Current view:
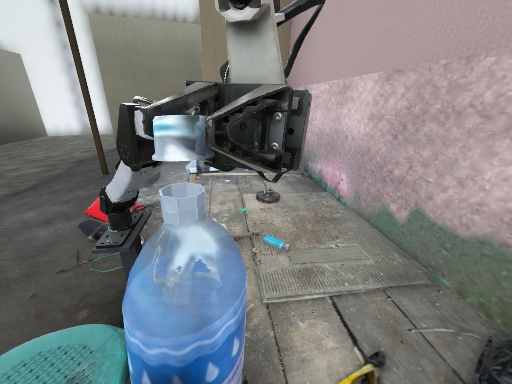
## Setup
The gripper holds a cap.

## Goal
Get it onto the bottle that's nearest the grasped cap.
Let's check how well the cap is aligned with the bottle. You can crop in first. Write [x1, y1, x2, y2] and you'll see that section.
[100, 100, 260, 260]
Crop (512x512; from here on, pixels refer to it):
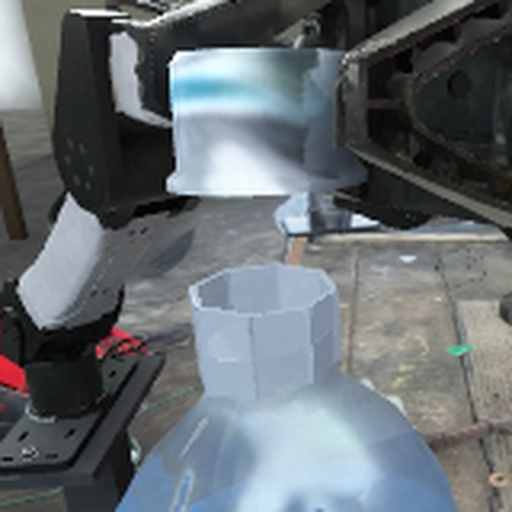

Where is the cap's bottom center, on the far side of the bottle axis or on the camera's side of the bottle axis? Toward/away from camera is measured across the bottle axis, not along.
camera's side

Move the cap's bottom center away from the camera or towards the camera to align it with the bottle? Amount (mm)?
away, 9.1 mm

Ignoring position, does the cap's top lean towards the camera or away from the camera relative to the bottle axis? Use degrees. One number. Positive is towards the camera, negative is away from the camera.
-8

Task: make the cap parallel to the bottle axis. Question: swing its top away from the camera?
no

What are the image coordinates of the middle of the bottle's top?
(263, 286)

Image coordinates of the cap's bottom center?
(271, 183)

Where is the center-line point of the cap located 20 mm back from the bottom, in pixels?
(257, 63)

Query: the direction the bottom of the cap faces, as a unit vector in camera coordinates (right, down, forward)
[0.02, 0.96, 0.27]

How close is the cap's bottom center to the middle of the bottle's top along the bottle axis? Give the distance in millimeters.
22.7 mm

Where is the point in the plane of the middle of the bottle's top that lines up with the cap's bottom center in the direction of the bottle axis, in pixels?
(282, 302)
